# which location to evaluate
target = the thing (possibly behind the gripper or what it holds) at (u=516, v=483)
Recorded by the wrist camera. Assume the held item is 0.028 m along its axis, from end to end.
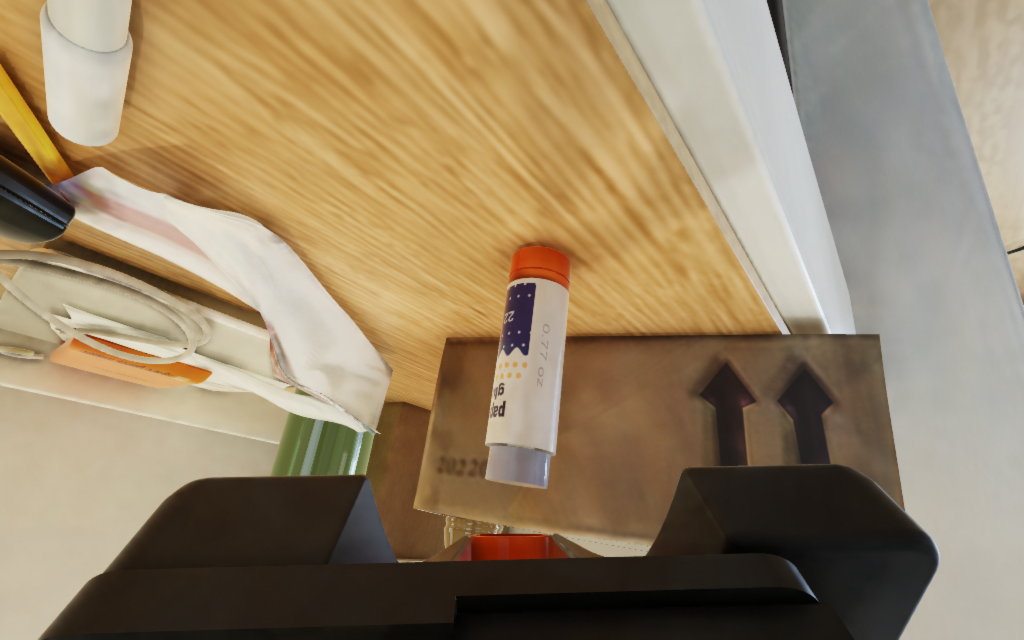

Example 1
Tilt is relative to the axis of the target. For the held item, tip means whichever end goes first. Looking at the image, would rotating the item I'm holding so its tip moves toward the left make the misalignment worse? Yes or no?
Yes
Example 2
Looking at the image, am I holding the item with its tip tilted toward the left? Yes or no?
Yes
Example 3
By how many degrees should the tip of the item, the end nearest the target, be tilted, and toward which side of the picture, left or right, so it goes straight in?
8.2° to the right
